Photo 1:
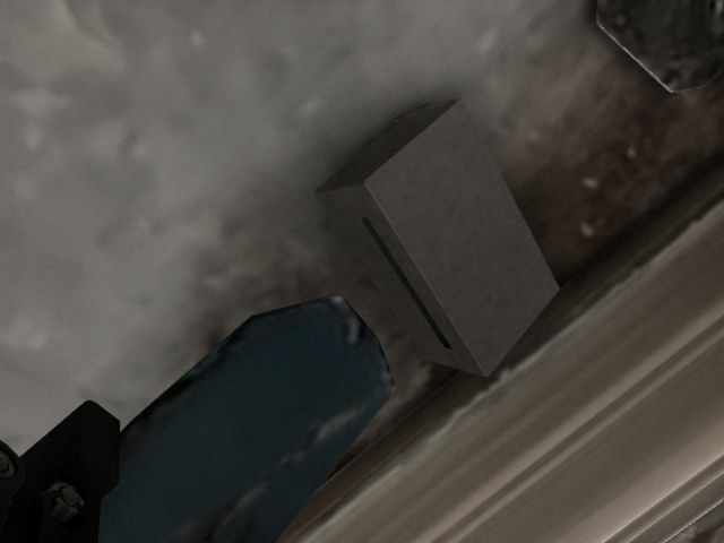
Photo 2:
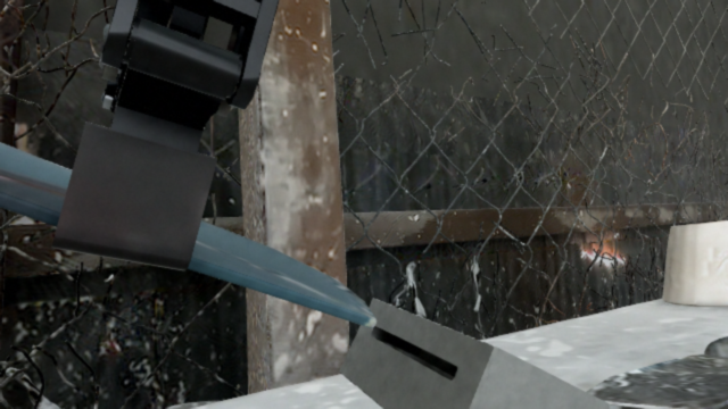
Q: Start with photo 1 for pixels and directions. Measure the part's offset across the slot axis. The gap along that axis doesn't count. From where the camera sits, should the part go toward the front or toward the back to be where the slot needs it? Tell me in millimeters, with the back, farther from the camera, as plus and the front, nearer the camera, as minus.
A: +6 mm
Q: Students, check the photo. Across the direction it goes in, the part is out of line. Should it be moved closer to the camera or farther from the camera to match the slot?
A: Farther
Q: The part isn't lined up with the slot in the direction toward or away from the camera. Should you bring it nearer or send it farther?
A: Farther
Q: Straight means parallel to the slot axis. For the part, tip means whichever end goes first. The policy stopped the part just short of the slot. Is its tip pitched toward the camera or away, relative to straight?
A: Its tip is pitched toward the camera.
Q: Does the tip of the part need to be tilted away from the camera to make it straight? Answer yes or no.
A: yes
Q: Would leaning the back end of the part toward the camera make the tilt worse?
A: No
